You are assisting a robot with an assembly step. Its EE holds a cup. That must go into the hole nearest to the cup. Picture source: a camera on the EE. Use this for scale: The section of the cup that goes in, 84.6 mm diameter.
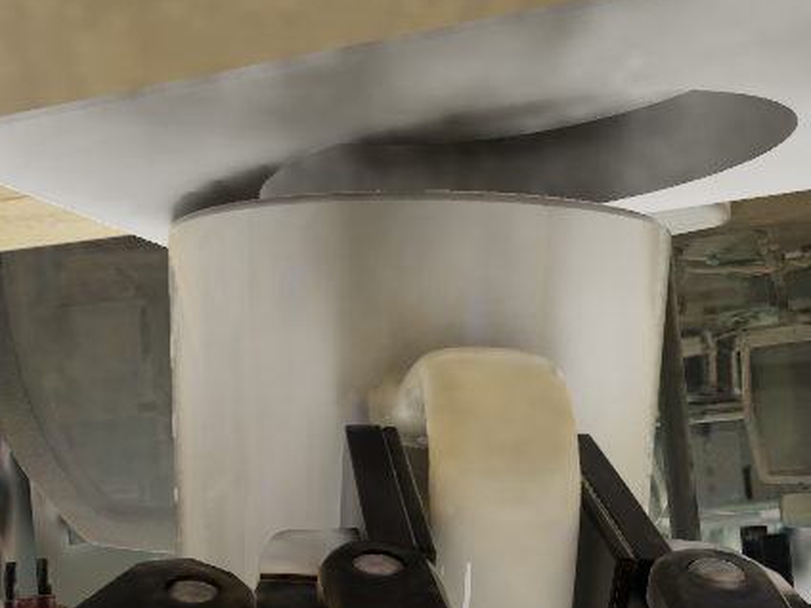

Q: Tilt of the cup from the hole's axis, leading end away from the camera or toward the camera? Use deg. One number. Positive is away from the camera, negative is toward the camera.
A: -1
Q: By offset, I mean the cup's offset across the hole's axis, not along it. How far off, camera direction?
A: 5.6 mm too far from the camera.
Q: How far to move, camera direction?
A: 5.6 mm toward the camera.
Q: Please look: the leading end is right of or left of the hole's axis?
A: Left
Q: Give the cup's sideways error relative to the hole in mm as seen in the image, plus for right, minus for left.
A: -17.9 mm
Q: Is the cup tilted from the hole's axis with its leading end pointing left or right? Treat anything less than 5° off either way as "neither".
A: Right
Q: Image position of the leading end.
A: (412, 233)
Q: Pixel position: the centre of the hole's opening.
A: (515, 171)
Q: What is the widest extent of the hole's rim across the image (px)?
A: 543
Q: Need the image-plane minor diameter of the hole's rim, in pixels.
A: 114
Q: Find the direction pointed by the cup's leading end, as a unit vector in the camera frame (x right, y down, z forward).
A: [0.03, -1.00, 0.01]
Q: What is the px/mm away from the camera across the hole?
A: 1.3
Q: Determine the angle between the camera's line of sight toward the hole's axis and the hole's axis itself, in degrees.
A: 78
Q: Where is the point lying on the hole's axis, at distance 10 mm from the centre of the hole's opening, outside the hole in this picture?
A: (521, 231)
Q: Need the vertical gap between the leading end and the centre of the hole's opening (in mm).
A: 7.2
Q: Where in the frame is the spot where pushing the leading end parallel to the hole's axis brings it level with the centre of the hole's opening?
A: (408, 192)
